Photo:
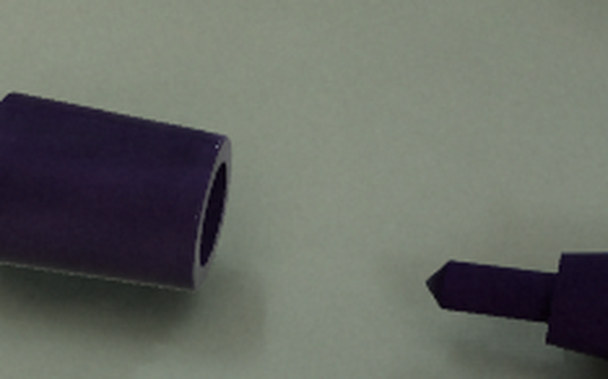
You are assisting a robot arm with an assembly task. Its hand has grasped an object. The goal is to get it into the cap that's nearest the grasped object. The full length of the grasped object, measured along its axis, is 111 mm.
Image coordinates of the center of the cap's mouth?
(213, 214)

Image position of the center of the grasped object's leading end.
(424, 282)

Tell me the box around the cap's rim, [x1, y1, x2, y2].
[199, 161, 226, 266]

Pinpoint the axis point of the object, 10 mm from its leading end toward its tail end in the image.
(531, 295)

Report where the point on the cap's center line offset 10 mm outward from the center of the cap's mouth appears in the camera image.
(310, 231)

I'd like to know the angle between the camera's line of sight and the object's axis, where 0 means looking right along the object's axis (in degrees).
85.8 degrees

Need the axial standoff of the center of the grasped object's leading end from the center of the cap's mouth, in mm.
21.9 mm

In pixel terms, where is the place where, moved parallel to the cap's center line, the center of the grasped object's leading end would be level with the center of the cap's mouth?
(207, 242)

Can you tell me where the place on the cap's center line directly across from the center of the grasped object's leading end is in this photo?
(430, 252)

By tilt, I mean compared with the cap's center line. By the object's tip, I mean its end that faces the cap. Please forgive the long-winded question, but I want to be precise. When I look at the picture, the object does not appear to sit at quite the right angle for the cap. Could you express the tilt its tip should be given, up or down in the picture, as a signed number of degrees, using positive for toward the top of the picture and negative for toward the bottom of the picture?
+3.2°

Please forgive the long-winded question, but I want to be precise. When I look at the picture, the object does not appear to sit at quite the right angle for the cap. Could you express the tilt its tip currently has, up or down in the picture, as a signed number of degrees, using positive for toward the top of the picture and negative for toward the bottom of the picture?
-3.2°

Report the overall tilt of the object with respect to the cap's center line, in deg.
3.9 degrees
